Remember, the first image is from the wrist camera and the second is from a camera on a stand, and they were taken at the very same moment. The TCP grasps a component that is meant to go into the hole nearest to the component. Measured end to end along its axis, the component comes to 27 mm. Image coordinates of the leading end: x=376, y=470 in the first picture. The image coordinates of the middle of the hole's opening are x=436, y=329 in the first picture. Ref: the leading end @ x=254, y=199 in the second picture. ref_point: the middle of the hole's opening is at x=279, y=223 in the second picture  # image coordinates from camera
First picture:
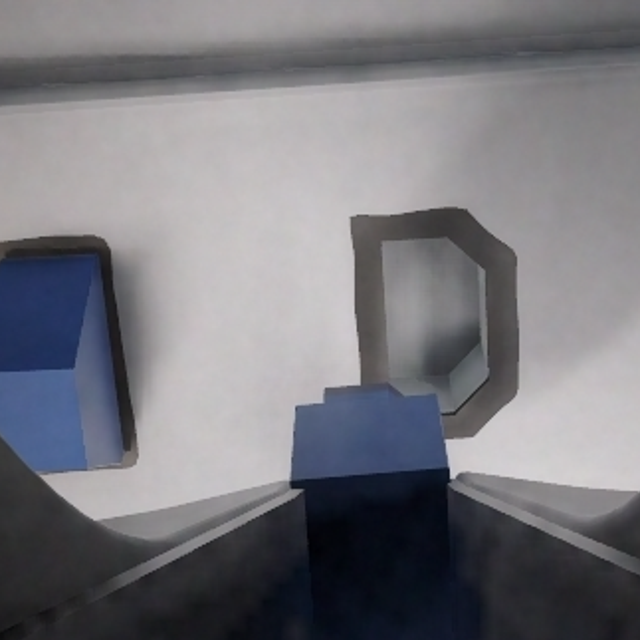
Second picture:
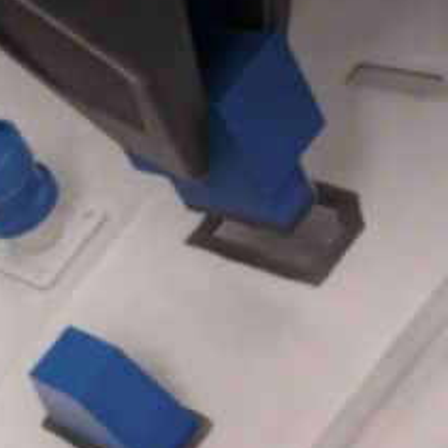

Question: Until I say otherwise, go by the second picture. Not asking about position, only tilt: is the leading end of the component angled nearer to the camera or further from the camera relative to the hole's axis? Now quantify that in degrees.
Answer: nearer, 2°

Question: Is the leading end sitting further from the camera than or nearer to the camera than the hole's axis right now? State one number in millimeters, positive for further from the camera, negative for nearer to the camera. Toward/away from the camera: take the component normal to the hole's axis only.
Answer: -9.9

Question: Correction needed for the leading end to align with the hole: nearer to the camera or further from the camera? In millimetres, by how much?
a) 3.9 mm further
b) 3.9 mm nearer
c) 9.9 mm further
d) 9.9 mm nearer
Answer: c
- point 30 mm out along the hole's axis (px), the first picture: x=454, y=449
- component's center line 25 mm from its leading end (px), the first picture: x=382, y=593
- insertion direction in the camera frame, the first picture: [-0.01, -0.41, 0.91]
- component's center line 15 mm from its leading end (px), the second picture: x=211, y=122
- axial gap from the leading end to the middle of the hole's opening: 16.5 mm
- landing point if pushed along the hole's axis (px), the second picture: x=294, y=273
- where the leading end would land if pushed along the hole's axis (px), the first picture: x=374, y=403
